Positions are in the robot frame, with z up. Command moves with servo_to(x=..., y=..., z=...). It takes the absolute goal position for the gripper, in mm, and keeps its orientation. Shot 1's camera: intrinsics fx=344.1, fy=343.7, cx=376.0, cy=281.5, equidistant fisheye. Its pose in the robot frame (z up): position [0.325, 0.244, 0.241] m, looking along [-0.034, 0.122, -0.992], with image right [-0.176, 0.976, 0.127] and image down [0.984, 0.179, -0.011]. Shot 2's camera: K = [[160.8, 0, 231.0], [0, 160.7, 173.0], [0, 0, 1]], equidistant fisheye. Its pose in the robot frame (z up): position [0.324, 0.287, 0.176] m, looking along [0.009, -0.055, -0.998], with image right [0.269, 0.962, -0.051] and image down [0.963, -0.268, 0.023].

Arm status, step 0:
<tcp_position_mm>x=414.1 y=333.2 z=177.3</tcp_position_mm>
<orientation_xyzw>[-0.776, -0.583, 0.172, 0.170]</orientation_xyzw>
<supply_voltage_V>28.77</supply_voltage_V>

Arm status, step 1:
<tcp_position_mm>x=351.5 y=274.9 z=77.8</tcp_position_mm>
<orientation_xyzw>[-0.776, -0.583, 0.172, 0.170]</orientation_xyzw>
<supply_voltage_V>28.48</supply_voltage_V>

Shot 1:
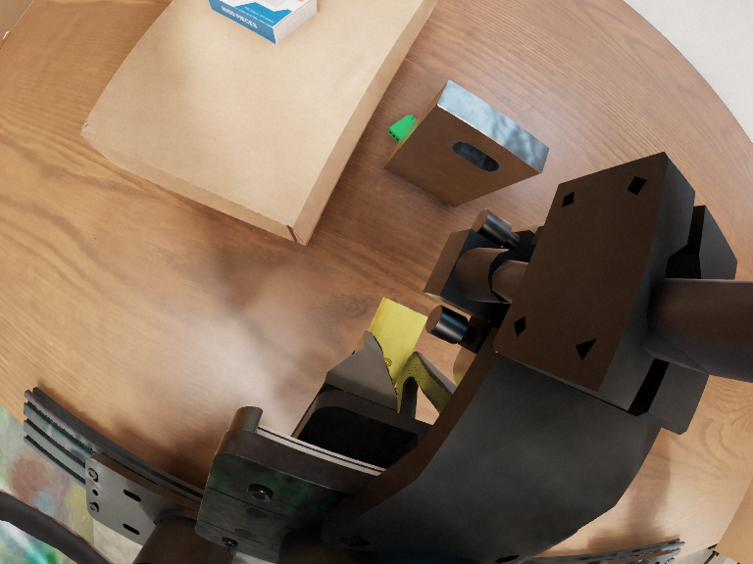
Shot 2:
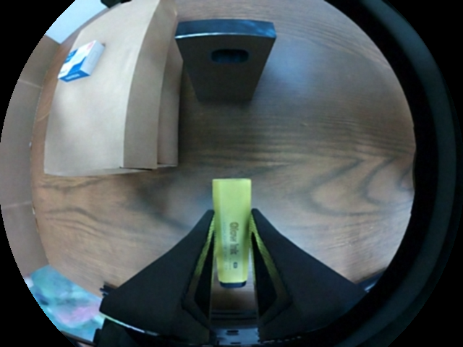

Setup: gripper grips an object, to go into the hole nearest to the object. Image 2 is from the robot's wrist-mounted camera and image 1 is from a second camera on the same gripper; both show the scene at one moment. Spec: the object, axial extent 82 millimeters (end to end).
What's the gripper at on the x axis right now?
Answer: 351.5
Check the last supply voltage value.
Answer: 28.48 V
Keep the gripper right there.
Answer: servo_to(x=351.5, y=274.9, z=77.8)
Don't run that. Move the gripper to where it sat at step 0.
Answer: servo_to(x=414.1, y=333.2, z=177.3)
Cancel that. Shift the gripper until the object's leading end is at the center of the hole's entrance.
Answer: servo_to(x=268.7, y=297.2, z=85.9)
